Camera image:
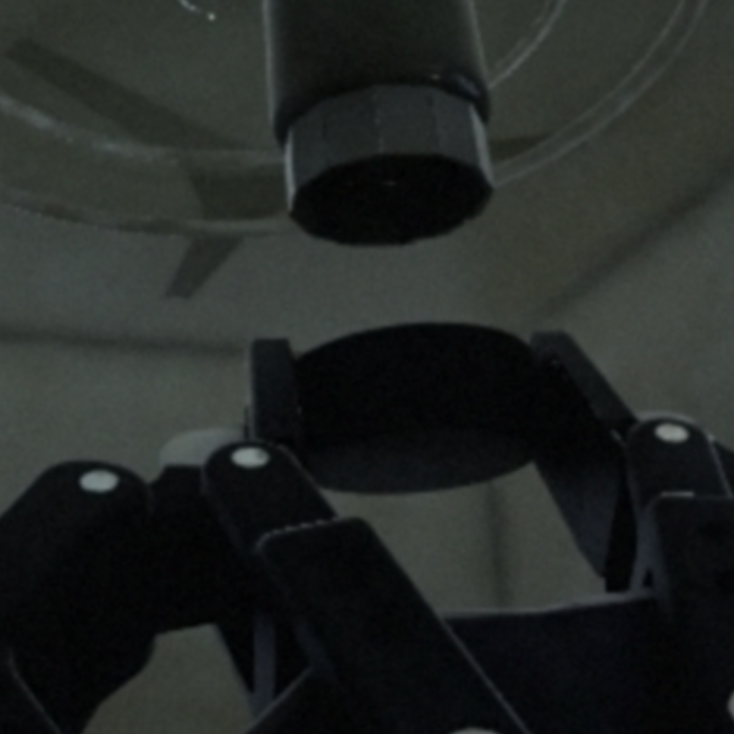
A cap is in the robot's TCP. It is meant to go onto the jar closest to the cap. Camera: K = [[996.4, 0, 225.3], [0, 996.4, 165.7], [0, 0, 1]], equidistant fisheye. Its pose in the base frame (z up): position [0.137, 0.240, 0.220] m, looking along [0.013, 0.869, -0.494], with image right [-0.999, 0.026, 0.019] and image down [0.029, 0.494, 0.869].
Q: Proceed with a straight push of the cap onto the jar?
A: Not yet. Swing the cap's rear end 3 deg to the far side, pivoting on its leading end. Move the cap 2.7 mm to the near side. Then slide it straight on.

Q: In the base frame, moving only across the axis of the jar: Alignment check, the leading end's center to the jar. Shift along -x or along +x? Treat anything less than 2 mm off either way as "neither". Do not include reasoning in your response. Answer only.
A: neither

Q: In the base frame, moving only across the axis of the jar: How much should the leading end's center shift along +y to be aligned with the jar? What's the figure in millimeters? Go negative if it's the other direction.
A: -2.6

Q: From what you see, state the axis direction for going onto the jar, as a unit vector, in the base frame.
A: [0.00, 0.00, -1.00]

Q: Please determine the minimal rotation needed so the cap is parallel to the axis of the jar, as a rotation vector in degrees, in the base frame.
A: [-3, -1, 0]

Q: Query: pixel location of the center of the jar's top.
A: (391, 204)

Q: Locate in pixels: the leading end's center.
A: (410, 368)

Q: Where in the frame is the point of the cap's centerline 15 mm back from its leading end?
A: (416, 453)

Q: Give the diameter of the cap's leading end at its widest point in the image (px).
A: 252 px

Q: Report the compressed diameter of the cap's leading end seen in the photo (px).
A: 89 px

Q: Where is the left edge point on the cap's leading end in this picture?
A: (284, 379)

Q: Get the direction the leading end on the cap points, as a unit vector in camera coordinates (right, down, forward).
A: [0.00, -0.84, 0.54]

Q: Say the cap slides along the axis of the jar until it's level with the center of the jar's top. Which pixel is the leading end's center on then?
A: (394, 210)
